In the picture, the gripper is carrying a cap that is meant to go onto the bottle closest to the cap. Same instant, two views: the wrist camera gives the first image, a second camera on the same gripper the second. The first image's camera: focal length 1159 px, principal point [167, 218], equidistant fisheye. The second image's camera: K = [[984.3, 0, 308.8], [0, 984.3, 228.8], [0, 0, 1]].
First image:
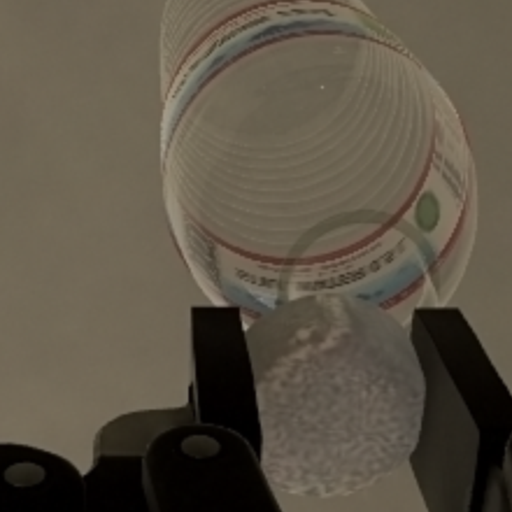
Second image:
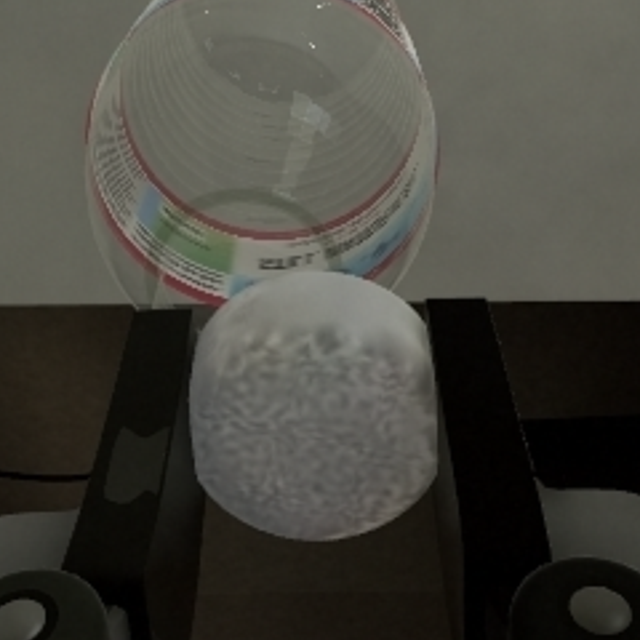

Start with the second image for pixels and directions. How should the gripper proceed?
Shift the cap 9.9 mm left and 2.9 mm away from the camera. Then guide it straight on.
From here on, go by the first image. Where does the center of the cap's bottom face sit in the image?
[321, 378]
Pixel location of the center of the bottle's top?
[370, 316]
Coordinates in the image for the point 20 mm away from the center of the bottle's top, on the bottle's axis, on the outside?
[394, 380]
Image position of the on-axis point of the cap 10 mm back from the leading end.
[330, 415]
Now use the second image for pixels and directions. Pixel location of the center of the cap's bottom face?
[316, 379]
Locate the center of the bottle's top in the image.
[238, 319]
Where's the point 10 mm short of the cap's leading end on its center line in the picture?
[315, 433]
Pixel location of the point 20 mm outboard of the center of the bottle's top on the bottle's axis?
[224, 411]
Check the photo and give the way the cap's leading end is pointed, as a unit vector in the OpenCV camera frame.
[0.02, -0.42, 0.91]
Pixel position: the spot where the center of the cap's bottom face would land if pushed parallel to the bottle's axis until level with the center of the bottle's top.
[316, 306]
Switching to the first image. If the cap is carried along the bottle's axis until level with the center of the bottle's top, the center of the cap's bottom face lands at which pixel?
[306, 325]
